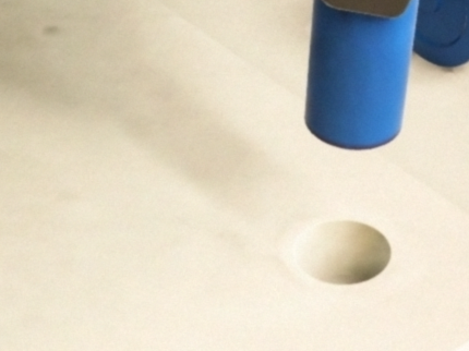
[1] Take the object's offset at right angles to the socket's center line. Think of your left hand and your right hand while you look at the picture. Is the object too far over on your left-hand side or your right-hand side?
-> It's too far over on the right-hand side.

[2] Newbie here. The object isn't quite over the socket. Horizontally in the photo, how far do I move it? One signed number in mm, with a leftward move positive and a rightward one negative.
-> +1.4 mm

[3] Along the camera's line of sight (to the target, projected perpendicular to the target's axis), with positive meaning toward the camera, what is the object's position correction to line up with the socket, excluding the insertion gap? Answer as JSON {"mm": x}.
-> {"mm": -5.8}

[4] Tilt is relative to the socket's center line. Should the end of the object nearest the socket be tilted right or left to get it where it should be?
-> right

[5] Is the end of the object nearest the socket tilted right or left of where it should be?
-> left
